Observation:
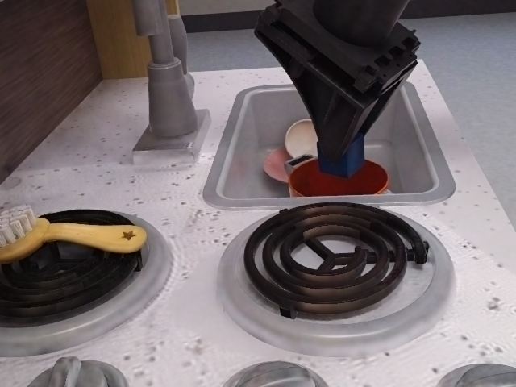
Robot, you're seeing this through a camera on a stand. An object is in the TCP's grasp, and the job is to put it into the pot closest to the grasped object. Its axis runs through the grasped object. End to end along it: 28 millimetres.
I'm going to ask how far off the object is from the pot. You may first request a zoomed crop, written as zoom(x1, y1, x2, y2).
zoom(240, 70, 430, 260)
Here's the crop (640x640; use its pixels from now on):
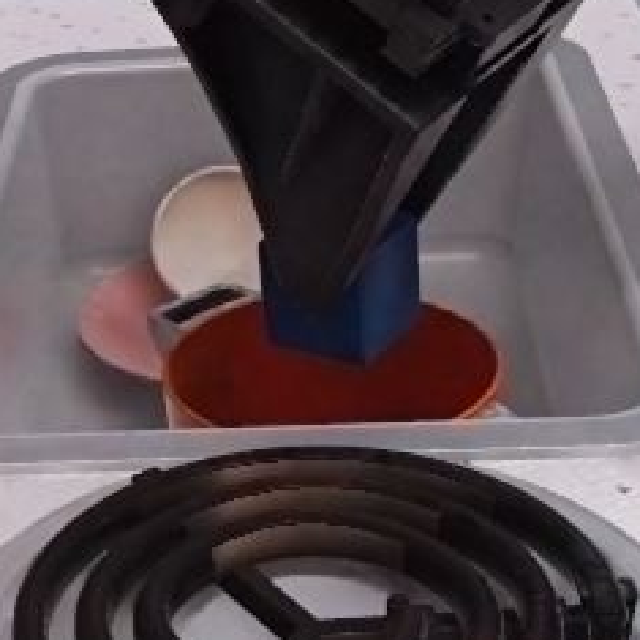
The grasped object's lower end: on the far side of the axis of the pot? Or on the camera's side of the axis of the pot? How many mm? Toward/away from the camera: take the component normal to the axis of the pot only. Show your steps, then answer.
Lower end at (344, 331), pot at (330, 362)
Gap along the axis ≈ 11.0 mm
Pushed straight in, it lands at (344, 371)
Its miss has a component of 9.2 px towards the camera
Scale that way ≈ 1.9 px/mm
Offset = 9.2 / 1.9 = 4.8 mm
=> 4.8 mm to the camera's side
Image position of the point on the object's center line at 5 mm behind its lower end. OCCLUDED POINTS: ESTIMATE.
(342, 313)
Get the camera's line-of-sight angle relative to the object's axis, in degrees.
60
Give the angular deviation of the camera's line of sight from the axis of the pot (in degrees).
62
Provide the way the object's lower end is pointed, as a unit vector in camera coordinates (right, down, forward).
[0.13, 0.85, 0.52]
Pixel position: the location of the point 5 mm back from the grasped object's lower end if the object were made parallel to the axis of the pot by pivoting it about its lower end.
(343, 313)
